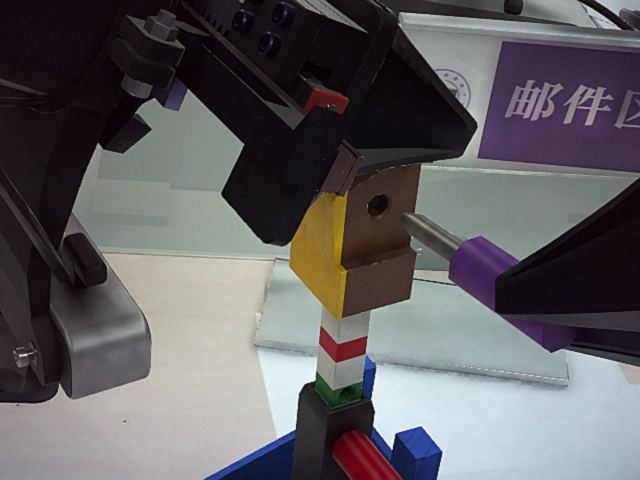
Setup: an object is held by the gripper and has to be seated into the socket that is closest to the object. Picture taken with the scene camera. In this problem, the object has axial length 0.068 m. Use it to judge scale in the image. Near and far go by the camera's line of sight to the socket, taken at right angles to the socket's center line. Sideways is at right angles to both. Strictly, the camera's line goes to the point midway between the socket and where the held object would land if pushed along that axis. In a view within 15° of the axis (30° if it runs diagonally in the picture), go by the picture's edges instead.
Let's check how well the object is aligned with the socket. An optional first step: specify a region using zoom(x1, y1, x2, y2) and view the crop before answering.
zoom(330, 160, 470, 300)
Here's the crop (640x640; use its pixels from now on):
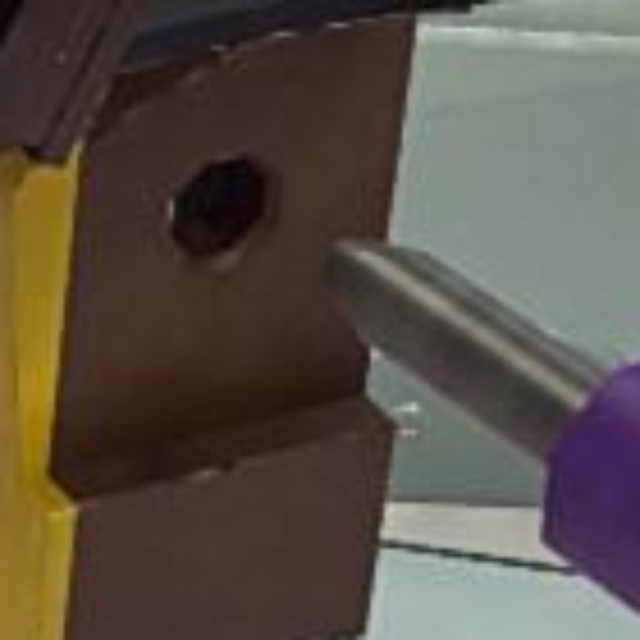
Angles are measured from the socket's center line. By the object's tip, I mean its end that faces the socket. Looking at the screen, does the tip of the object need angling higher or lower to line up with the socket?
Higher
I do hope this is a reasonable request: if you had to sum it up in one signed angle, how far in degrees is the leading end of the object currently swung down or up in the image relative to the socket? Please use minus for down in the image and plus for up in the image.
-6°
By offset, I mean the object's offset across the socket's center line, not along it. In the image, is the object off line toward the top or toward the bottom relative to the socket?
Toward the top
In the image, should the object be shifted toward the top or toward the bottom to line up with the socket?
Toward the bottom
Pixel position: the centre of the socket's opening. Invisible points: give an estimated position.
(224, 213)
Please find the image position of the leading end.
(342, 261)
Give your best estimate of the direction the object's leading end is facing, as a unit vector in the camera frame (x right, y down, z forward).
[-0.55, -0.43, 0.72]
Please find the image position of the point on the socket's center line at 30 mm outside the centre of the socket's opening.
(473, 446)
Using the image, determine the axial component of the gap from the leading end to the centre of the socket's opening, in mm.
11.2 mm
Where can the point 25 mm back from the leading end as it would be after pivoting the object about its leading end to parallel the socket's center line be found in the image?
(559, 461)
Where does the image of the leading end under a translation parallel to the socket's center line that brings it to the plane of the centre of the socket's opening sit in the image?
(251, 177)
